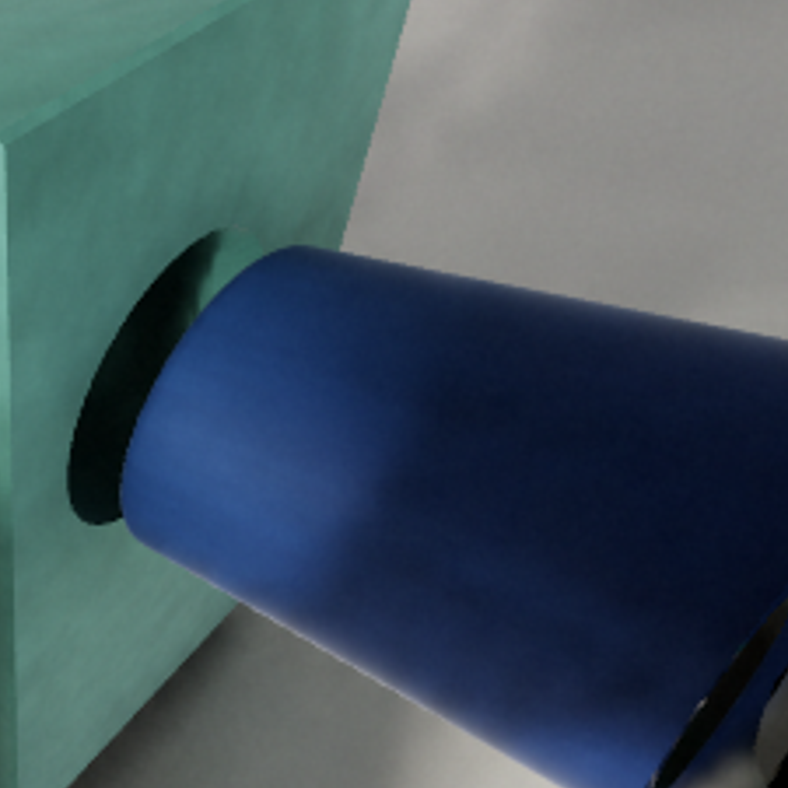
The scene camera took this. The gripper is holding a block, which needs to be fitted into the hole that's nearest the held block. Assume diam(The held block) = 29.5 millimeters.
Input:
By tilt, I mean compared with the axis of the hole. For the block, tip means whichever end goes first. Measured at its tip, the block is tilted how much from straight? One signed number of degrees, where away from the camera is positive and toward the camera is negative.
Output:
+2°
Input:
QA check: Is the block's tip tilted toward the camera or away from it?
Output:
The tip is tilted 2° away from the camera.
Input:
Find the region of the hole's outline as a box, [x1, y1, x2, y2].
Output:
[67, 226, 264, 524]
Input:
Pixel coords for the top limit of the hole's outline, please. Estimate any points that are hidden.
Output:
(252, 232)
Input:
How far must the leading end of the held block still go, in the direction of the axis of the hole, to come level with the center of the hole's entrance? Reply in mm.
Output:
3.9 mm
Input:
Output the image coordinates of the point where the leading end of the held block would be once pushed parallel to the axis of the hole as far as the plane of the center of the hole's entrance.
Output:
(173, 383)
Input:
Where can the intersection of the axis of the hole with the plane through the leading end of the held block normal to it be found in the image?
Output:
(217, 402)
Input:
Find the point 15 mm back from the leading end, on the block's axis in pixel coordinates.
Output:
(447, 488)
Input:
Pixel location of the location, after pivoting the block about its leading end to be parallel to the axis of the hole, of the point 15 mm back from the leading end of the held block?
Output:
(449, 487)
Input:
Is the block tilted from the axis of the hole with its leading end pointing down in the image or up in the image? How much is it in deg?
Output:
0°
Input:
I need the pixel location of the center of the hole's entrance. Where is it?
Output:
(170, 385)
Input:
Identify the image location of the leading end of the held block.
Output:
(219, 401)
